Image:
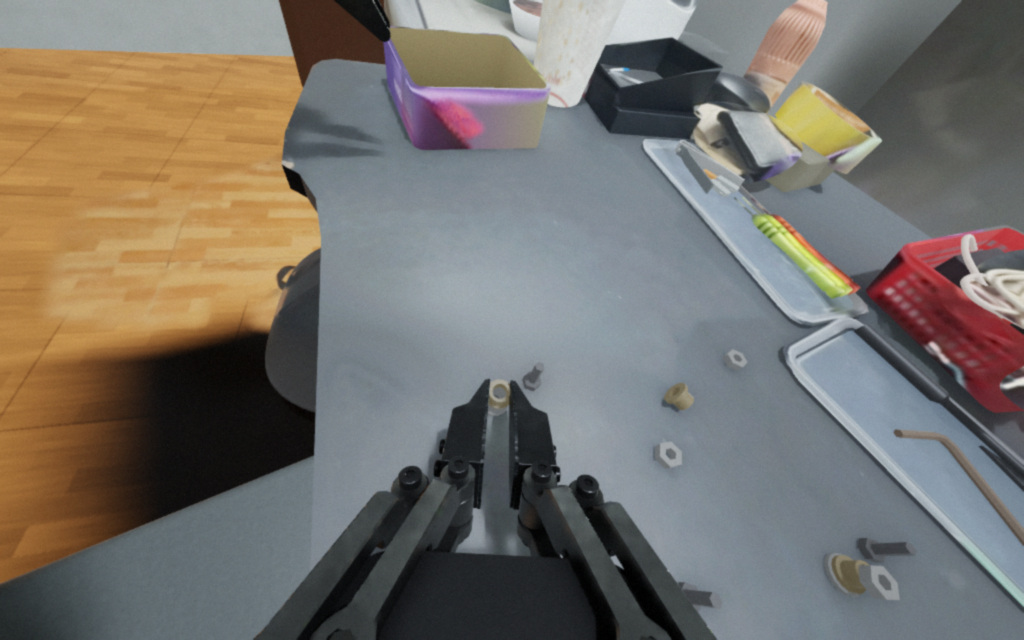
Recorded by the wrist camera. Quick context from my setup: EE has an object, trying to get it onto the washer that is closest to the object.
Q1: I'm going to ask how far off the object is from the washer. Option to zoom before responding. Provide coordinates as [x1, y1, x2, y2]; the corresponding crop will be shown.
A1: [450, 350, 550, 450]
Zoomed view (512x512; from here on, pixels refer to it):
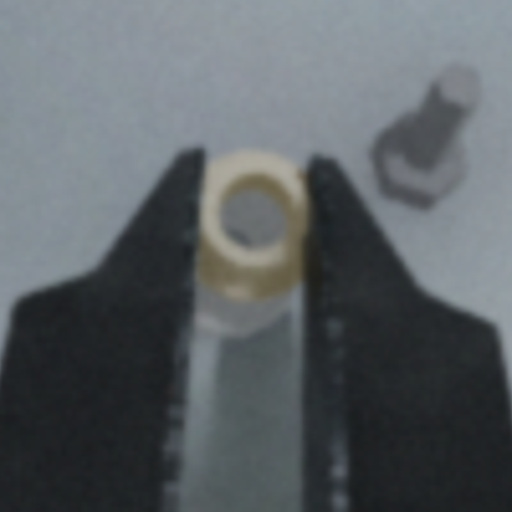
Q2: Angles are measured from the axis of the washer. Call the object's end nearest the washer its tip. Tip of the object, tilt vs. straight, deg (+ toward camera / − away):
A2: -16°
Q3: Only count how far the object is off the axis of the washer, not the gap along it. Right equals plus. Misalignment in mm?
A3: 2 mm
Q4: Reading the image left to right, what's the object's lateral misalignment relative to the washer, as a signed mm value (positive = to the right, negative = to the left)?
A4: +2 mm
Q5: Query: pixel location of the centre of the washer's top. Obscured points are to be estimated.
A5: (224, 251)
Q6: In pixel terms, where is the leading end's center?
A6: (251, 227)
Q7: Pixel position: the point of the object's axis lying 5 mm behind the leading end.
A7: (253, 218)
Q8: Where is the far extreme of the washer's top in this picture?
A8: (251, 182)
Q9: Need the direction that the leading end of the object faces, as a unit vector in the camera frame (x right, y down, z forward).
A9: [-0.08, 0.36, 0.93]
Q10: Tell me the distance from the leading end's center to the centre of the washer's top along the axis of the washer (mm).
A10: 7
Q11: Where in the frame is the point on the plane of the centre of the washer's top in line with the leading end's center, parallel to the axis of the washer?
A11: (240, 255)
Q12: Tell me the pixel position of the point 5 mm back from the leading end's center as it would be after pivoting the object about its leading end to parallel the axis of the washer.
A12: (259, 205)
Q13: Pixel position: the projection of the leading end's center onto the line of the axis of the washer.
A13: (235, 223)
